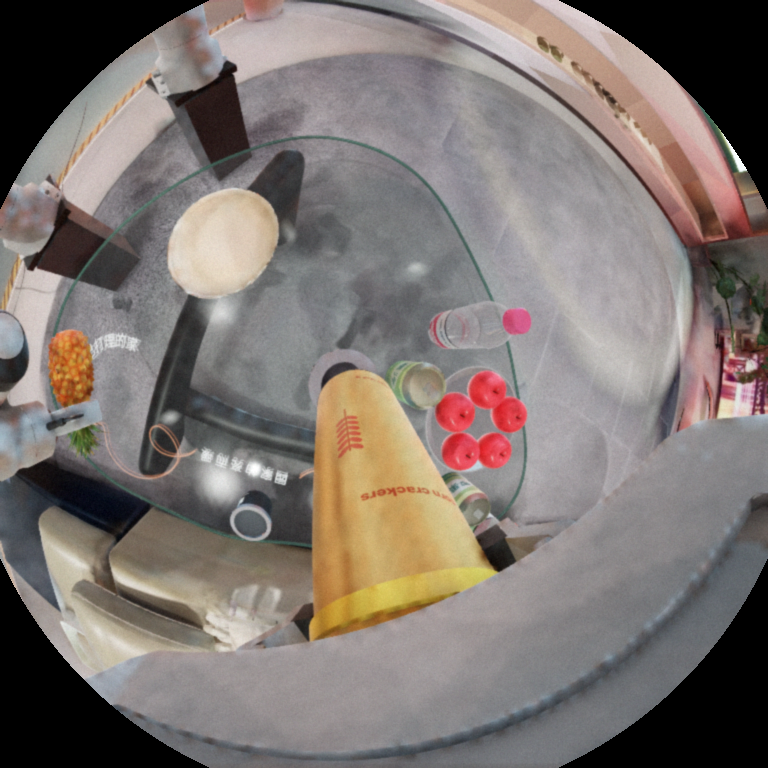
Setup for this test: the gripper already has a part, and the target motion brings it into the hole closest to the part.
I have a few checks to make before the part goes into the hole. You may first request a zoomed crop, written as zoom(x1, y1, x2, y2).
zoom(220, 320, 600, 700)
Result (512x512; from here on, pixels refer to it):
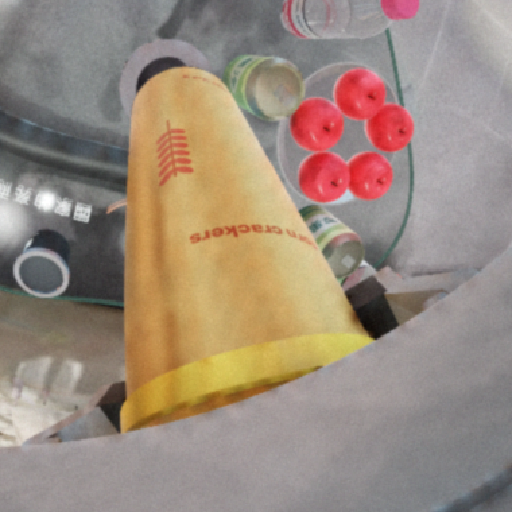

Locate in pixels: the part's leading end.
(183, 115)

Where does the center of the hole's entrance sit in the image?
(168, 88)

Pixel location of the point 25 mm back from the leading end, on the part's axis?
(187, 132)

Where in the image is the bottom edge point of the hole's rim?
(169, 120)

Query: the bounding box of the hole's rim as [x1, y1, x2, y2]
[136, 56, 199, 120]

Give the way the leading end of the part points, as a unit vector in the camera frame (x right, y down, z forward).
[-0.18, -0.34, 0.92]

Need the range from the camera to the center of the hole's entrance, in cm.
43.8 cm

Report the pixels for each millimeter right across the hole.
0.9

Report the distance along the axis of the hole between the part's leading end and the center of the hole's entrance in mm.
Hard to tell from nearly end-on: roughly 148 to 193 mm. A side view would settle it.

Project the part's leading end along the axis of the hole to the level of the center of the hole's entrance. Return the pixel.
(158, 85)

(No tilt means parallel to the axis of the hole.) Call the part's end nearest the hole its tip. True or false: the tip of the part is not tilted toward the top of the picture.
False

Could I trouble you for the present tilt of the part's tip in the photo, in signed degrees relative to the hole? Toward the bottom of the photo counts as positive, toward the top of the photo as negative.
-13°

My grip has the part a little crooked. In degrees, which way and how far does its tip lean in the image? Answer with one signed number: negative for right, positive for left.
-3°

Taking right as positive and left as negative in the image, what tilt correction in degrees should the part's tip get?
-3°

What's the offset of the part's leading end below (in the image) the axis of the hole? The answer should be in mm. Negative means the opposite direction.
-3.9

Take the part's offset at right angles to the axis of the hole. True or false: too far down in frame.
False
